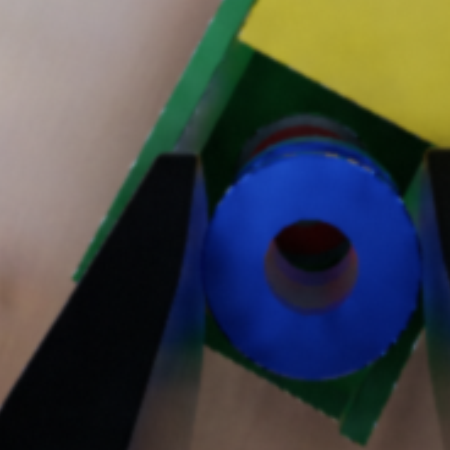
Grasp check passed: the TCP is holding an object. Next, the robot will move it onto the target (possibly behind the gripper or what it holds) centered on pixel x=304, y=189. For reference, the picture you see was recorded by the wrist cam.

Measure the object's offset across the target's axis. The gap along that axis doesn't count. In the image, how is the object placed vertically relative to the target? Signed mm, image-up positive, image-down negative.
-2.3 mm
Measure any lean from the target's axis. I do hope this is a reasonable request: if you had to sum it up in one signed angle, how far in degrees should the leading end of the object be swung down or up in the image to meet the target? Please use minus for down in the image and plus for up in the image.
-4°
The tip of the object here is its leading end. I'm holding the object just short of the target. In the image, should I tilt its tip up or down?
Down
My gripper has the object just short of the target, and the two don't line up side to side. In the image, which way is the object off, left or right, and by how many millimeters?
Right, 1.2 mm
